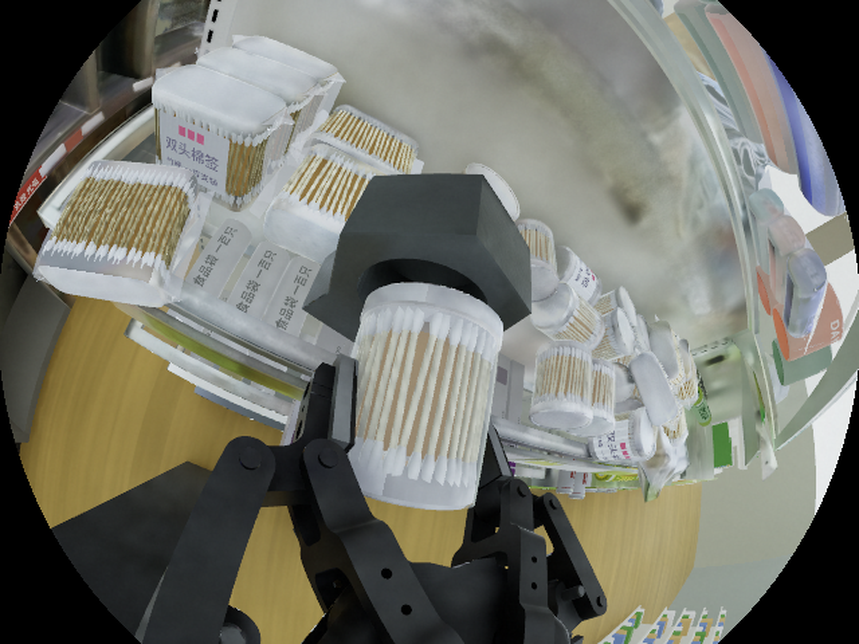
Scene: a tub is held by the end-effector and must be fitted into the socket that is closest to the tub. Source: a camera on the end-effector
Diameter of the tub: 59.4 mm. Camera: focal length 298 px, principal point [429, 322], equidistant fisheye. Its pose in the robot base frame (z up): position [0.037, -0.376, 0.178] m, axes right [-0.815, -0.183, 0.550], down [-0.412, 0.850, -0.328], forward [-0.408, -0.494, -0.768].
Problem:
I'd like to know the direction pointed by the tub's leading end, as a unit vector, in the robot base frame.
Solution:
[0.03, -1.00, 0.07]
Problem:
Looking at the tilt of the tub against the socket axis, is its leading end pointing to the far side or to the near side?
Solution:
near side
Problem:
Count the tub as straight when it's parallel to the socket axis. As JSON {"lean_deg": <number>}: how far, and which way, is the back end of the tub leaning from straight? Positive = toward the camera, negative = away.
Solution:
{"lean_deg": -4.5}
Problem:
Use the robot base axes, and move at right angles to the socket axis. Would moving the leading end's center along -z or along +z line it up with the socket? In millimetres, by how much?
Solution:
-z, 5.6 mm
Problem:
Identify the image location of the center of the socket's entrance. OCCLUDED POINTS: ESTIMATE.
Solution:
[421, 304]
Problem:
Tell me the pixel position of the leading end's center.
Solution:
[433, 320]
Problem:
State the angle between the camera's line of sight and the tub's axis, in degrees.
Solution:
64.5°
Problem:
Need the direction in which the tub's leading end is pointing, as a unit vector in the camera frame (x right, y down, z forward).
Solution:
[0.19, -0.88, 0.42]
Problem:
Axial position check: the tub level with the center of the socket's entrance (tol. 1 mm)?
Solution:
no
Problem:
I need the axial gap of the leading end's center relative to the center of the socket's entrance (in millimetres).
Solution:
8.6 mm
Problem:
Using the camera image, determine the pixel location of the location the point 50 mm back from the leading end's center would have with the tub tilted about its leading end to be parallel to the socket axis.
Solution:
[408, 437]
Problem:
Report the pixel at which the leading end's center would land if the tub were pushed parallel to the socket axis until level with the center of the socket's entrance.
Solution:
[436, 304]
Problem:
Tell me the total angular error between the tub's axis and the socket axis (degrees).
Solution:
4.5°
